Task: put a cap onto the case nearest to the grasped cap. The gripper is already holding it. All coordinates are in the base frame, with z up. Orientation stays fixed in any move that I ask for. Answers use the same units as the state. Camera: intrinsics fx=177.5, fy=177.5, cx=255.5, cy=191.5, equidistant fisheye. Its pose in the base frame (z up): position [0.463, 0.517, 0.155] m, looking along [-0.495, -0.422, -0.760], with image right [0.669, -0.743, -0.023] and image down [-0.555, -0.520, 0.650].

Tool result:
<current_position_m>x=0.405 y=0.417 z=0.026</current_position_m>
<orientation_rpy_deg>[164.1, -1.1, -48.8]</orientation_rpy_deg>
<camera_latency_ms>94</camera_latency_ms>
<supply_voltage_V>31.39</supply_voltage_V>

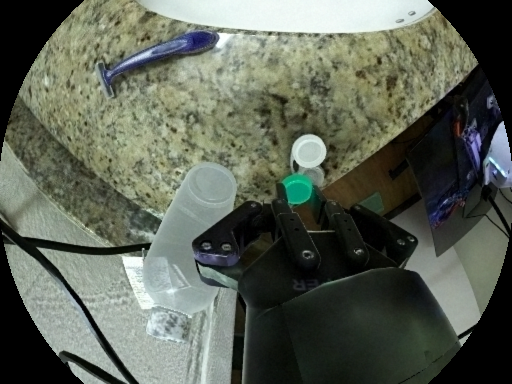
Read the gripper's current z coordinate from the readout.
0.026
